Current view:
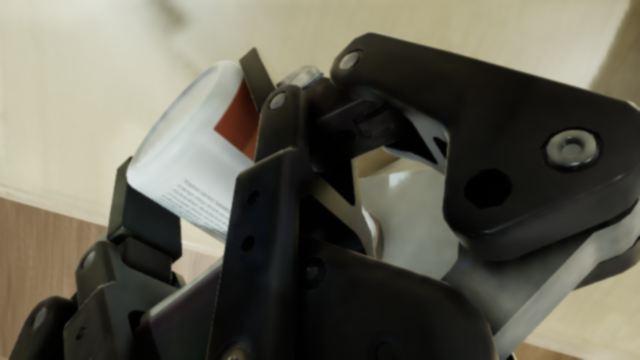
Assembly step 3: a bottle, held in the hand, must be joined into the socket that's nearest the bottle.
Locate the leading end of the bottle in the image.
(343, 247)
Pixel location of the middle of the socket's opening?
(350, 253)
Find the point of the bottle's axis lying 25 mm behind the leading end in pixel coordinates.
(305, 217)
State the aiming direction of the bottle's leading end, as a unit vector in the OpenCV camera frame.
[0.64, 0.57, 0.51]
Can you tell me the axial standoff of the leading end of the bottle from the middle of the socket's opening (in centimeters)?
0.70
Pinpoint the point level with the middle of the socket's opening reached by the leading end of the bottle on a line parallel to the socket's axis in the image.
(355, 251)
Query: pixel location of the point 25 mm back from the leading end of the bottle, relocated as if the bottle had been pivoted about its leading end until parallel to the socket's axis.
(297, 230)
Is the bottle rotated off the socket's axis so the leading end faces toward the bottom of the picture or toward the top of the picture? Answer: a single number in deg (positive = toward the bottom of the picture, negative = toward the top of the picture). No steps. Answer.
+13
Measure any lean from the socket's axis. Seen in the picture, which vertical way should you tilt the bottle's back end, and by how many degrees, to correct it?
Down, 13°
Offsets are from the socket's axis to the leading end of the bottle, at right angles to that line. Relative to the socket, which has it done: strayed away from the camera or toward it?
toward
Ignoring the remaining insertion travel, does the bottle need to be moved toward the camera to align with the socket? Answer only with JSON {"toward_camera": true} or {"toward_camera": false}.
{"toward_camera": false}
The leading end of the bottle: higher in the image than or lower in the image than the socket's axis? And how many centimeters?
0.15 cm higher
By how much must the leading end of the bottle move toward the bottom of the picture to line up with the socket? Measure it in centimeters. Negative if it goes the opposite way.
+0.15
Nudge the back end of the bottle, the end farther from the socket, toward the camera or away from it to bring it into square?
Away from it
